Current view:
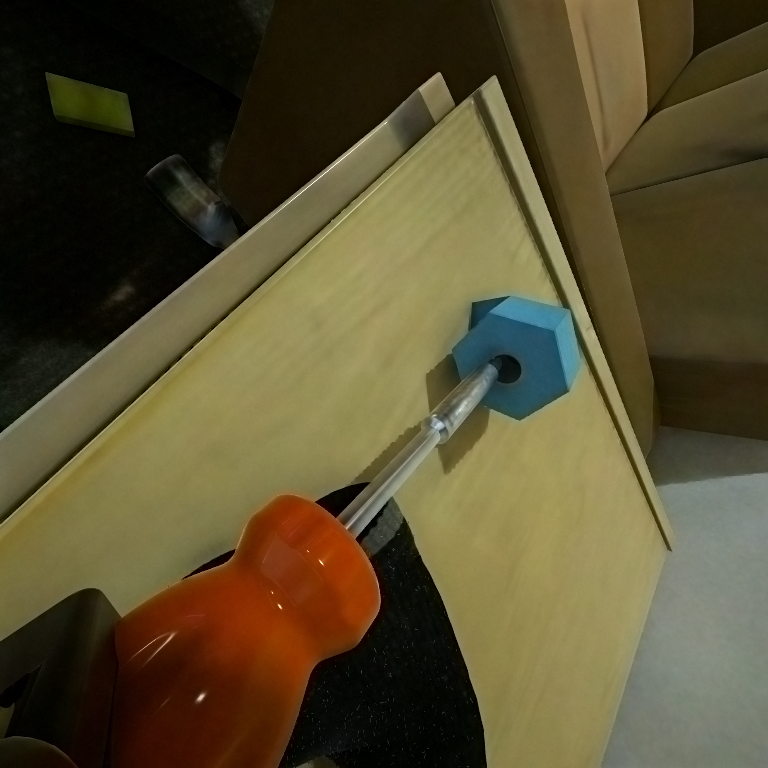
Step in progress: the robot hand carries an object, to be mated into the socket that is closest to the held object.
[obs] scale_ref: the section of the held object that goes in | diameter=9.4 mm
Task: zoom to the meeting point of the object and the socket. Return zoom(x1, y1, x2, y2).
zoom(460, 310, 560, 410)
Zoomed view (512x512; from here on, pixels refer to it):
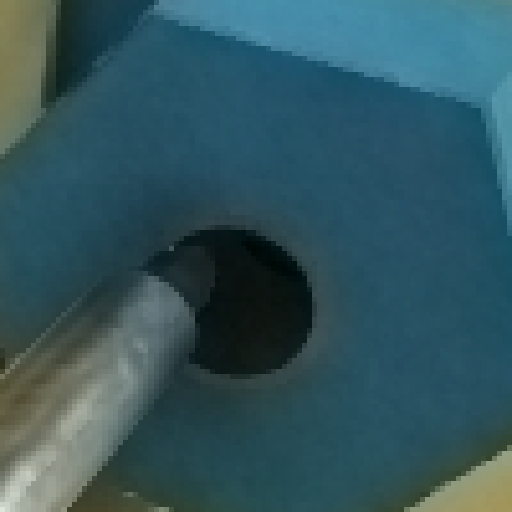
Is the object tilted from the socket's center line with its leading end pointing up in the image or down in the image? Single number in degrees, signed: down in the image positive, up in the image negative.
0
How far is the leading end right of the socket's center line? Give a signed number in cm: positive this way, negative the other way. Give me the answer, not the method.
-0.3
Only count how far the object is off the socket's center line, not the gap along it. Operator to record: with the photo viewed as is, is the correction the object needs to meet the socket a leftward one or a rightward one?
Rightward
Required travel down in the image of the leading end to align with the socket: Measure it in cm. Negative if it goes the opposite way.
+0.4
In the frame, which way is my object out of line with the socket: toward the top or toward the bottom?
top
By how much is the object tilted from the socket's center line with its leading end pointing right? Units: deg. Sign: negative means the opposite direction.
0
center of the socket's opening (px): [229, 303]
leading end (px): [202, 254]
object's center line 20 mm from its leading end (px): [115, 349]
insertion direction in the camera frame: [0.59, -0.42, 0.69]
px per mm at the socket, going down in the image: 10.6
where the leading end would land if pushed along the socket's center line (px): [203, 252]
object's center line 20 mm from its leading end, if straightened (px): [113, 349]
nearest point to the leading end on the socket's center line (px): [228, 305]
